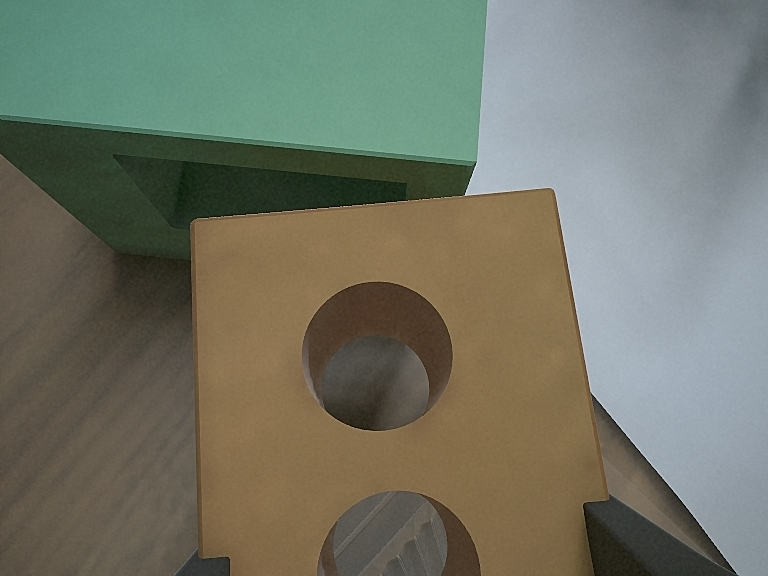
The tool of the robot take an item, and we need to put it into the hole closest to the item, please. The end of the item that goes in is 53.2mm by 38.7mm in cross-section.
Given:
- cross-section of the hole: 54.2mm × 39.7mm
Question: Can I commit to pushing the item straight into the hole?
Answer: No. Tilt the item's rear end 11° left and 2° away from the camera, pivoting on its leading end. Shift the item 19.0 mm left and 24.4 mm away from the camera. Then slide it straight in.
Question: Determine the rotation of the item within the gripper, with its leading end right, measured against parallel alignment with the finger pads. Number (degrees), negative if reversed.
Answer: -1
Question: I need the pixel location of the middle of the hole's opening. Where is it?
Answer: [275, 208]
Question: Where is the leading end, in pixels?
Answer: [373, 244]
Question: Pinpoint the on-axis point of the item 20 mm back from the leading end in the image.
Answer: [385, 359]
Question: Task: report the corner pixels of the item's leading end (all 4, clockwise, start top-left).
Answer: [188, 216], [555, 184], [505, 263], [238, 288]
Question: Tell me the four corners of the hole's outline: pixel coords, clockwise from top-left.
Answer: [110, 153], [411, 183], [400, 250], [171, 228]
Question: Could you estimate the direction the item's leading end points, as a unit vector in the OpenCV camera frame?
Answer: [-0.10, -0.96, 0.26]
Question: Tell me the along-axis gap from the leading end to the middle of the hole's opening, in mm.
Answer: 12.9
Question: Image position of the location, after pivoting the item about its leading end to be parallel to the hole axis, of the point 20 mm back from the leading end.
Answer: [361, 359]
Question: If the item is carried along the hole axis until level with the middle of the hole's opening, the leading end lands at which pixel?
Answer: [380, 174]
